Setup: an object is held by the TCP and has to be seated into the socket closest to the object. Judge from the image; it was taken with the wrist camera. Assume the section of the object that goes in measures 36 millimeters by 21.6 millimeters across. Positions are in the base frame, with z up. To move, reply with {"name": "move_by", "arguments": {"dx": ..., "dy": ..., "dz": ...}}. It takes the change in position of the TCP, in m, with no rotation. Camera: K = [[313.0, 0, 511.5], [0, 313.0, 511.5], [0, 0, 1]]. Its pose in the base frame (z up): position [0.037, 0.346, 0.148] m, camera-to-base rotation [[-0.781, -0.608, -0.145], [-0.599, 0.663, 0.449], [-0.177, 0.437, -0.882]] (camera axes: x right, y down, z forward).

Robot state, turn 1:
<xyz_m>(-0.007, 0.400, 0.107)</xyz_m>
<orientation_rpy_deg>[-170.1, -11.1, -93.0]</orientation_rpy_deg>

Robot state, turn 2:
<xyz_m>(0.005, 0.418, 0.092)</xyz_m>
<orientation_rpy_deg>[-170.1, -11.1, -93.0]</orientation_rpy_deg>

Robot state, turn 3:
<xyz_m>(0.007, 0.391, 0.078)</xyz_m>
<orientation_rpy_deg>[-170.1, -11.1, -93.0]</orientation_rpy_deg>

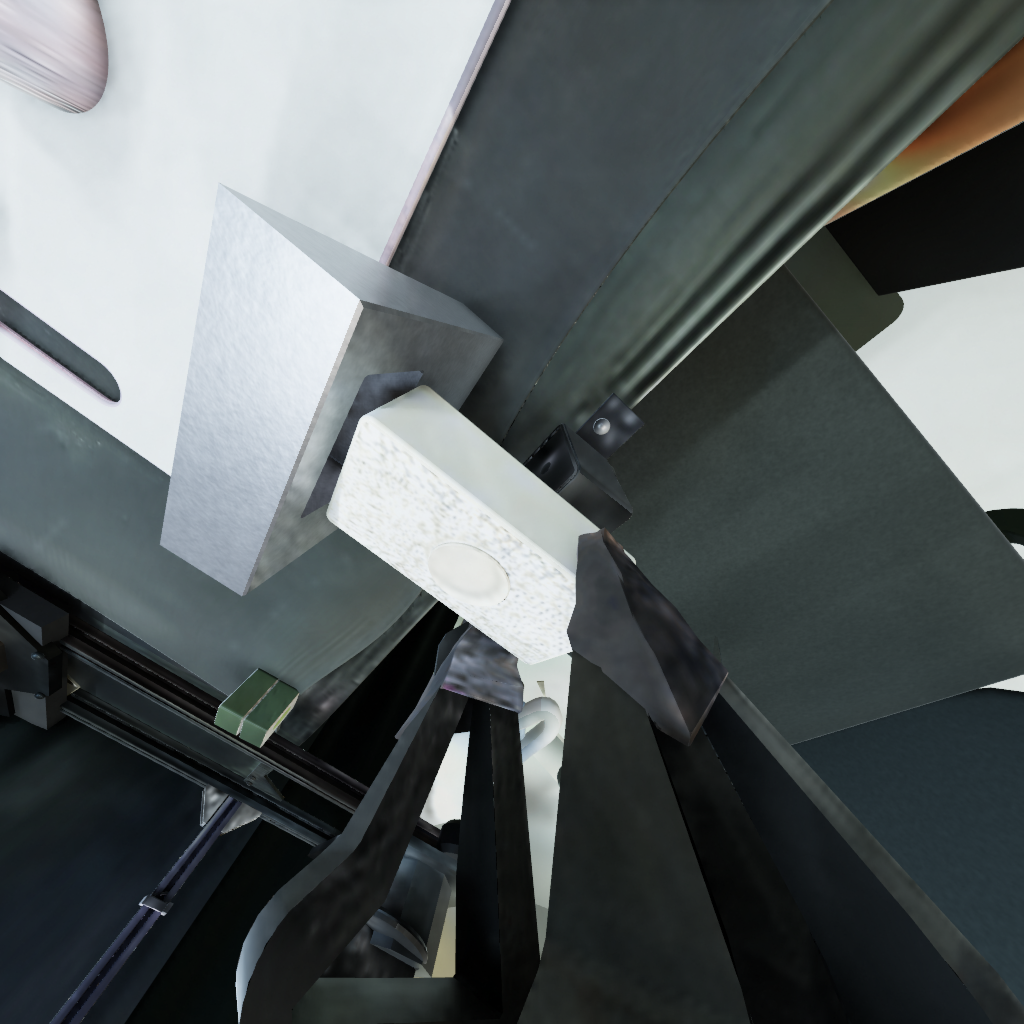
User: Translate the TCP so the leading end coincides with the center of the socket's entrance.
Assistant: {"name": "move_by", "arguments": {"dx": 0.003, "dy": 0.001, "dz": -0.003}}
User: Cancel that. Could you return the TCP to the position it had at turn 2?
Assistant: {"name": "move_by", "arguments": {"dx": -0.002, "dy": 0.027, "dz": 0.014}}
